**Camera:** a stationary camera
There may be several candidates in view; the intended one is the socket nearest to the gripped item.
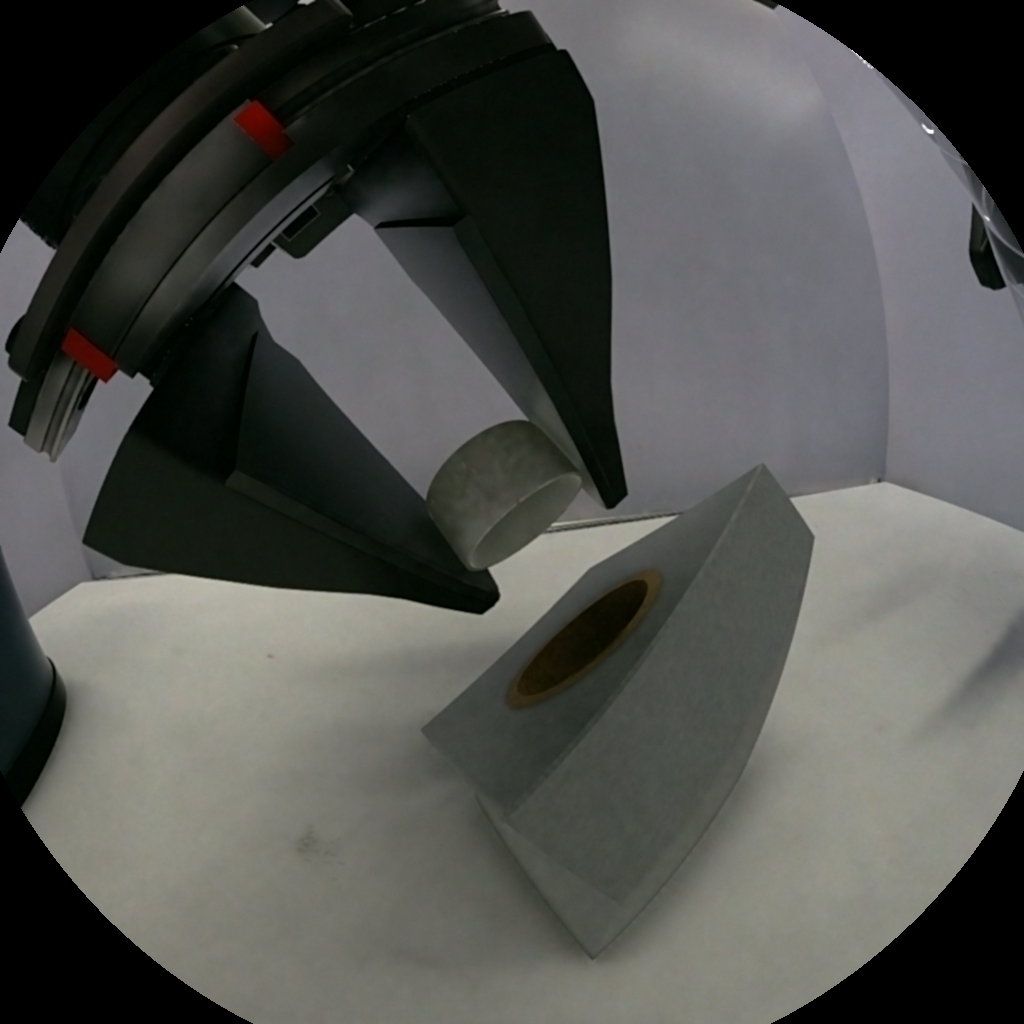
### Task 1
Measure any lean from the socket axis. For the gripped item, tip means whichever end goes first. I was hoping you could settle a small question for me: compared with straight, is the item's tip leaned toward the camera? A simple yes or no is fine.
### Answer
Yes
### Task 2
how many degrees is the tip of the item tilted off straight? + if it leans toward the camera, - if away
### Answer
+12.4°
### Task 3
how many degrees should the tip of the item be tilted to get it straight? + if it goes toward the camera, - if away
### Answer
-12.4°
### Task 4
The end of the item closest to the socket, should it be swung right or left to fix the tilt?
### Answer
It should be swung right.
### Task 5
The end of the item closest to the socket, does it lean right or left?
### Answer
It leans left.
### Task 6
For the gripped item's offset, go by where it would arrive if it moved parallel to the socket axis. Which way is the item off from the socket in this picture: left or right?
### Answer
right
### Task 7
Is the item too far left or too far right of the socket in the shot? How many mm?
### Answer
Right, 6.7 mm
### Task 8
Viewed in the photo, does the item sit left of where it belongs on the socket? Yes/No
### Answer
No
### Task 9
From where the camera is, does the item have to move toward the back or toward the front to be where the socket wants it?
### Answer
front
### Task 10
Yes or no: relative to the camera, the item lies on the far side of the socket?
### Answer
Yes
